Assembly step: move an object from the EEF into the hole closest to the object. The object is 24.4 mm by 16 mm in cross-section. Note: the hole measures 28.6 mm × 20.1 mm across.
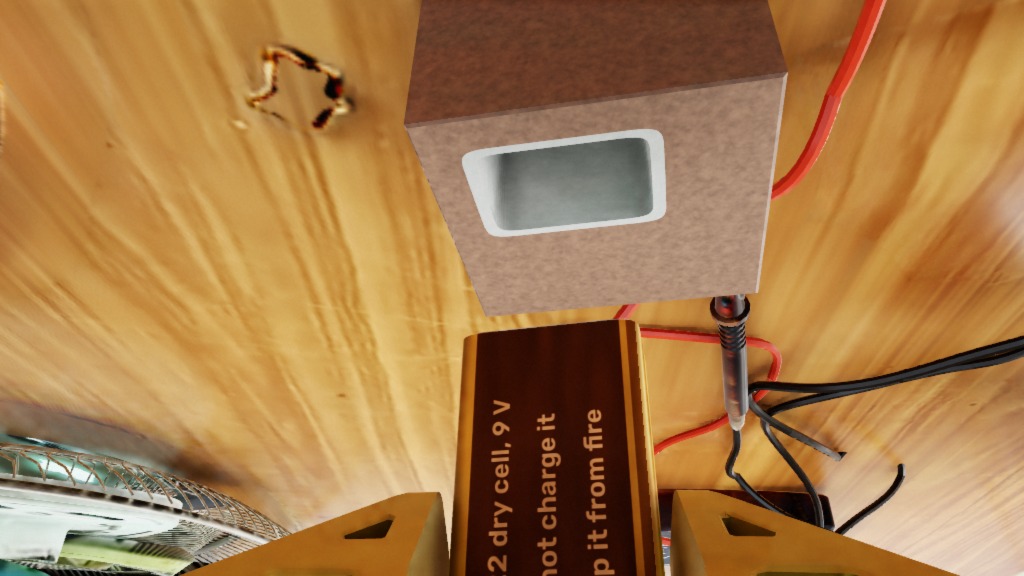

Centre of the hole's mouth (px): [567, 187]
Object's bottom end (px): [556, 350]
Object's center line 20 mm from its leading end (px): [559, 486]
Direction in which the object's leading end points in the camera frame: [0.02, -0.83, 0.55]
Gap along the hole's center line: 0.033 m
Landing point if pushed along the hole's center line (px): [554, 177]
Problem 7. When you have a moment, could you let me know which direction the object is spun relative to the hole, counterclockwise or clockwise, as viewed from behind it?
Counterclockwise
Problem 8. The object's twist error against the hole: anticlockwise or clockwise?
The twist error is anticlockwise.
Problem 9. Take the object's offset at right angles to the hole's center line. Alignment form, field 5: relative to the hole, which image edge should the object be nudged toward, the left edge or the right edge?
Right edge
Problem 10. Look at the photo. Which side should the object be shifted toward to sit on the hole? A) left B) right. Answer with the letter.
B
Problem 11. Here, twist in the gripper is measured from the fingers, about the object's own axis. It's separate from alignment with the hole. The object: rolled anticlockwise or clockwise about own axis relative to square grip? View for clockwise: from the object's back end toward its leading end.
Anticlockwise
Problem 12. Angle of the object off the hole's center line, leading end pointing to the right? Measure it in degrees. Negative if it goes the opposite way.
0
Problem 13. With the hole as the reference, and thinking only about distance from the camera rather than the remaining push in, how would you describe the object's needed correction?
Further from the camera
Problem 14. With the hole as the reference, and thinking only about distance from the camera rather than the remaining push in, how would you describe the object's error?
Closer to the camera than the target
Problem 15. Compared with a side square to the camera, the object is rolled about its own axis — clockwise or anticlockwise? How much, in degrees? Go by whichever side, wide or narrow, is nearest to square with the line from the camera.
10 degrees anticlockwise
